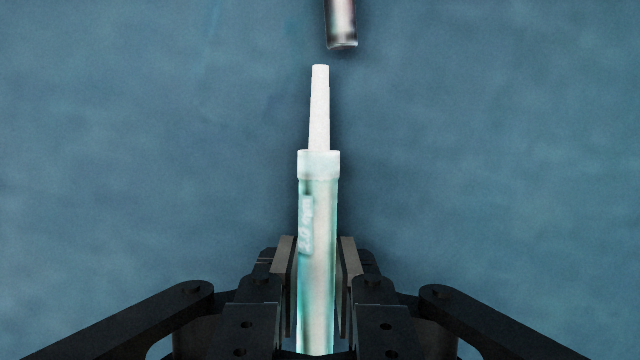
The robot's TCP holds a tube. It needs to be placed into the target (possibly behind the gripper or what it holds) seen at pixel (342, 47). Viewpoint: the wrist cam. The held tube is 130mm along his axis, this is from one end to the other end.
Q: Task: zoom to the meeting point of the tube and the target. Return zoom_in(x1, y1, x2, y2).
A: zoom_in(250, 20, 380, 150)
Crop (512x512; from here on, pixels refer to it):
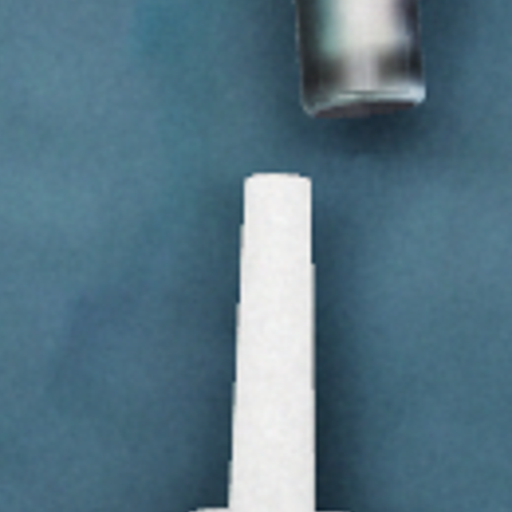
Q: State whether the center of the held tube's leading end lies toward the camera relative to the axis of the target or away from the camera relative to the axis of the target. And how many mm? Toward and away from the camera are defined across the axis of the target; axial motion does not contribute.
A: Hard to tell from this view: probably between 5.0 mm toward and 7.0 mm away. A closer look or another angle would help.
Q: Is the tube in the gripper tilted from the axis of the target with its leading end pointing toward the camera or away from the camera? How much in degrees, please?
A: 4° away
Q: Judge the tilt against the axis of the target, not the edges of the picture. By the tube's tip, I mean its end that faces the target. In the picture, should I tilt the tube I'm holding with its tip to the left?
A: Yes
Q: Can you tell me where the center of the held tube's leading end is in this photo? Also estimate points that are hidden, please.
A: (278, 180)
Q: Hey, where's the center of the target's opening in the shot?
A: (364, 109)
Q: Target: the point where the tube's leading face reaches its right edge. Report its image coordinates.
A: (311, 180)
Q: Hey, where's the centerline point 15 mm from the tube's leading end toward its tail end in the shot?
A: (275, 345)
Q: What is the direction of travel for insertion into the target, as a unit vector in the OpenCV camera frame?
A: [-0.09, -0.98, -0.20]
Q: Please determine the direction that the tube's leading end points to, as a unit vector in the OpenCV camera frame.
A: [0.02, -0.99, -0.14]
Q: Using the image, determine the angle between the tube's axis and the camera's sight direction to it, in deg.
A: 82
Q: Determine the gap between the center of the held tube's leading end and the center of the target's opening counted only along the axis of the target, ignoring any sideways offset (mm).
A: 5.2
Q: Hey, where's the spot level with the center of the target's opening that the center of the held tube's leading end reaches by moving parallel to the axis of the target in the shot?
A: (273, 121)
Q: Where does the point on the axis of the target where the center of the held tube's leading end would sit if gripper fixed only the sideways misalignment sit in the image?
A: (368, 169)
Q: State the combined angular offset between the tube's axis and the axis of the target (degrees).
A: 7
